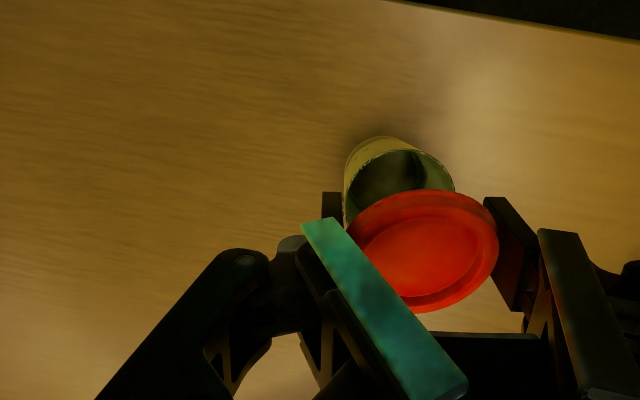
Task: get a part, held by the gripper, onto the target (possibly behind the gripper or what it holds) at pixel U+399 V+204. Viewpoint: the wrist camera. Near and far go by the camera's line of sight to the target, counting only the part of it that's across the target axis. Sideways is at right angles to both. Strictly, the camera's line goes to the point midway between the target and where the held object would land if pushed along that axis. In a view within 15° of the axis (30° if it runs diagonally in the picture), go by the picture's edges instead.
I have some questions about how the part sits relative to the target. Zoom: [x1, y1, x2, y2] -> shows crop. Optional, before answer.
[270, 60, 600, 390]
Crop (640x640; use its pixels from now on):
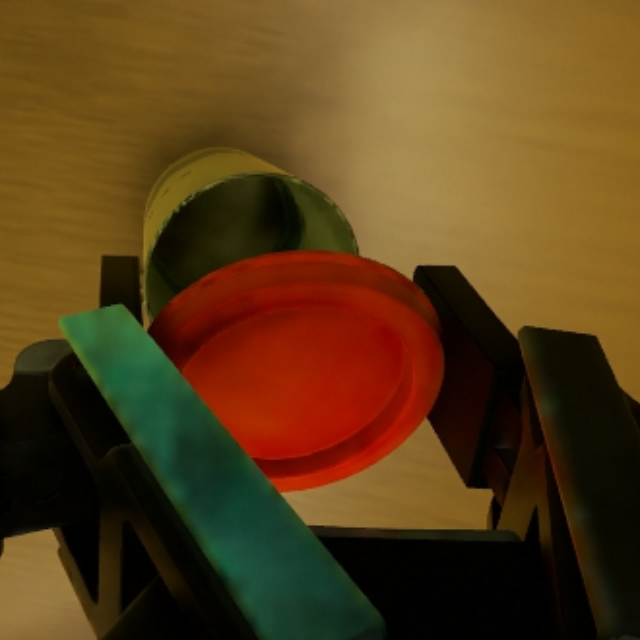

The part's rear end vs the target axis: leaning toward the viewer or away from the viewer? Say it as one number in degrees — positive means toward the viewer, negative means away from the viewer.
-21

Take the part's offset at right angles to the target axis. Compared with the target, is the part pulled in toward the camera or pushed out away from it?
Pushed out

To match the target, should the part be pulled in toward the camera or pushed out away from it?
Pulled in

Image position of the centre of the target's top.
x=250, y=281

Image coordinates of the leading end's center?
x=284, y=367

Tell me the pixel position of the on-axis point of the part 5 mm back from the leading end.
x=289, y=388

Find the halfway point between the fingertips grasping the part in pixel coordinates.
x=269, y=302

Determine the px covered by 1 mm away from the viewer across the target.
4.6

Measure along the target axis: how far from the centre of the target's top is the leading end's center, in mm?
34.4 mm

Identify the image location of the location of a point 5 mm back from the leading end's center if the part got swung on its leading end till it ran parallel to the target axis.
x=288, y=378

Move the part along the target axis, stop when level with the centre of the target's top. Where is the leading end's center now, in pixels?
x=259, y=304

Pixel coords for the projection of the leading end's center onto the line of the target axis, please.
x=273, y=340

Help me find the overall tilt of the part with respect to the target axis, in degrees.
22°
